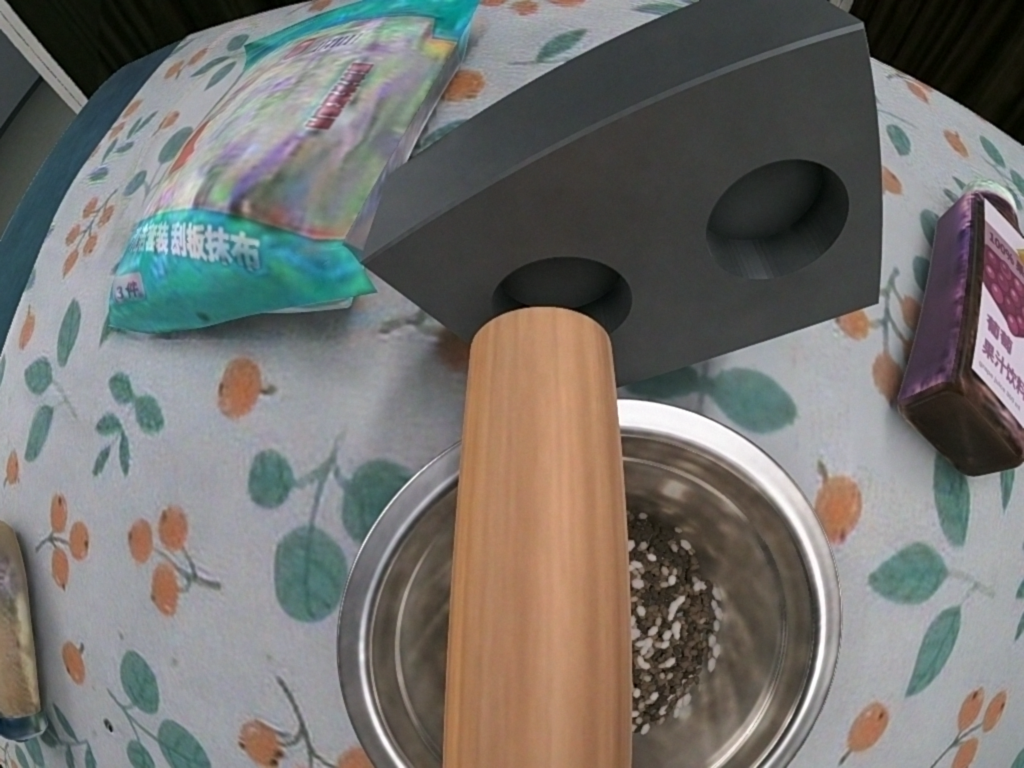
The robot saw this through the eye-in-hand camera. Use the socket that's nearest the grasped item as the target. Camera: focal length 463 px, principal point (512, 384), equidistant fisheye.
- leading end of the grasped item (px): (541, 348)
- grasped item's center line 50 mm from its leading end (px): (541, 632)
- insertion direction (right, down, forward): [0.01, -0.86, 0.50]
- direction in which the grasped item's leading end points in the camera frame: [0.02, -0.86, 0.50]
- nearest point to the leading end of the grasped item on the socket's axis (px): (564, 344)

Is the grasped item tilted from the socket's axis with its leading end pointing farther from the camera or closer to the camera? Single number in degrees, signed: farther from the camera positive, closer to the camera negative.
0

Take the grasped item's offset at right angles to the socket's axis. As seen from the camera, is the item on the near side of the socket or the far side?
far

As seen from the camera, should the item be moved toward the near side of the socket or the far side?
near

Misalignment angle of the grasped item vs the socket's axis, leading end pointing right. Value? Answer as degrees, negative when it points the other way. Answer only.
+1

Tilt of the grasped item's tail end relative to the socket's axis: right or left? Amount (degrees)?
left, 1°
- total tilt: 1°
